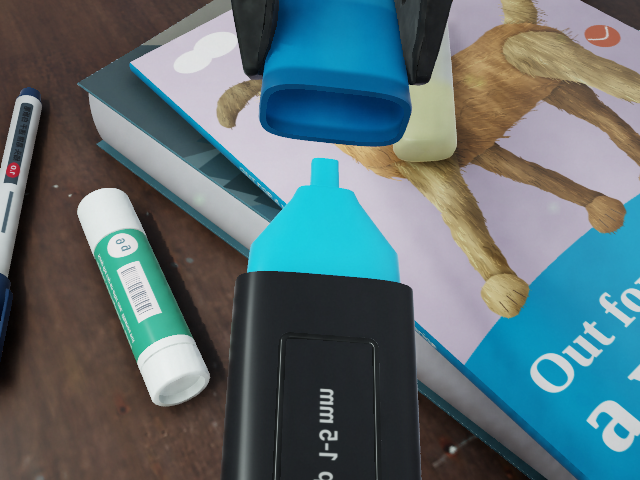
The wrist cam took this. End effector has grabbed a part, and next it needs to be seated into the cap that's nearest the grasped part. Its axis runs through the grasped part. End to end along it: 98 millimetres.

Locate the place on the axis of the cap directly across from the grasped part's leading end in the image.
(335, 155)

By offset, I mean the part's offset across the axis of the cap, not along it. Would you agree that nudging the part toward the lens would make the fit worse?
No

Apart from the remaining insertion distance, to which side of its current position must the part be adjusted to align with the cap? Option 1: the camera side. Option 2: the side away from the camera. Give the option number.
1

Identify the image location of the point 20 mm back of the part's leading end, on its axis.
(323, 262)

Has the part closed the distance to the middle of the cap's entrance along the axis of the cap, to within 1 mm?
no

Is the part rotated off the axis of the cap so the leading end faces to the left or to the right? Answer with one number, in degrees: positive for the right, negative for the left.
+1

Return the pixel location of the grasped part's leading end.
(324, 158)

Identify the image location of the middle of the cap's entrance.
(334, 116)

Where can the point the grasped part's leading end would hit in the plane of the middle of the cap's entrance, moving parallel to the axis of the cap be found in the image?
(325, 119)

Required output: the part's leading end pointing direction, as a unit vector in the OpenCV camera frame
[0.02, -0.88, 0.48]

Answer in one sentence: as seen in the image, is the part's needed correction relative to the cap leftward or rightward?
Its needed correction is rightward.

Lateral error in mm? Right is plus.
-1.7 mm

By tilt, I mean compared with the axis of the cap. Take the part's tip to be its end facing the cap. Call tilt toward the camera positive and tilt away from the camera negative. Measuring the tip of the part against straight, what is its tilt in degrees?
+8°

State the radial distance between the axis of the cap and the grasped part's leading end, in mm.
1.9
